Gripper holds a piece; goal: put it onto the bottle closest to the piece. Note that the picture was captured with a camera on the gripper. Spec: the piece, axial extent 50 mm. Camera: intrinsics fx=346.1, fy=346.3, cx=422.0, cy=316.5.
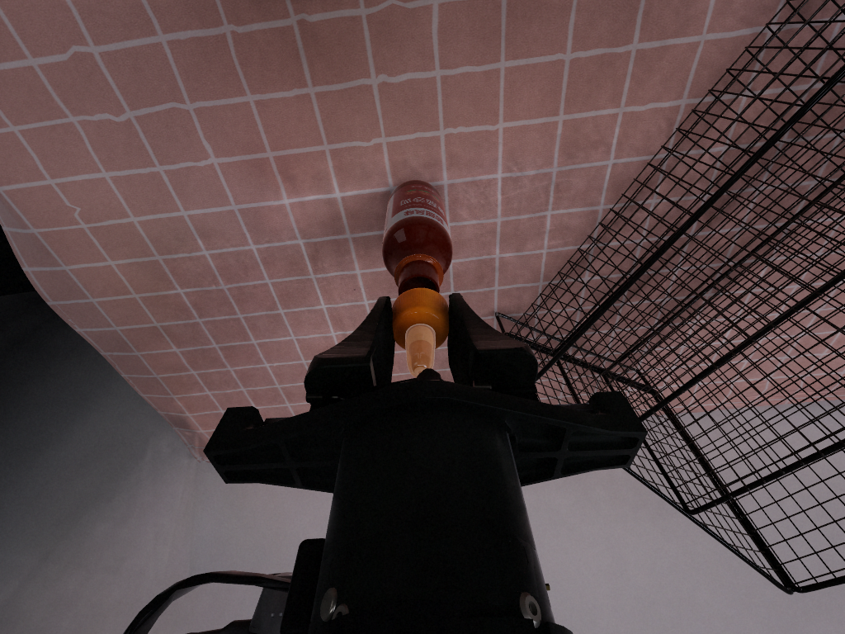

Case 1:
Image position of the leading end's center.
(420, 312)
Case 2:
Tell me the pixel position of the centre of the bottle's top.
(418, 292)
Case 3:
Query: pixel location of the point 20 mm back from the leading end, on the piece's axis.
(421, 333)
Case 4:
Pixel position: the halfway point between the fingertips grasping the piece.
(420, 312)
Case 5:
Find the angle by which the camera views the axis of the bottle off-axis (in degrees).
33
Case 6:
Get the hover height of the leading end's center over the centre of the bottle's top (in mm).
15.9
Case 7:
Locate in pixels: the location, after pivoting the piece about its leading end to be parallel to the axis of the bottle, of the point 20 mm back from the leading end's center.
(421, 335)
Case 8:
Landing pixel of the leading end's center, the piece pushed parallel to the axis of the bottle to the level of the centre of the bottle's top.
(419, 296)
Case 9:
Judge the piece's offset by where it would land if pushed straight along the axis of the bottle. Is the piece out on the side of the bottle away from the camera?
Yes
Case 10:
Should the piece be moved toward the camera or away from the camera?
toward the camera
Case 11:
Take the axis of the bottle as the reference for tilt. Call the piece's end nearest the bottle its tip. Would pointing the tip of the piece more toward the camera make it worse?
No
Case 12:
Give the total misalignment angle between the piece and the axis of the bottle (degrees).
3
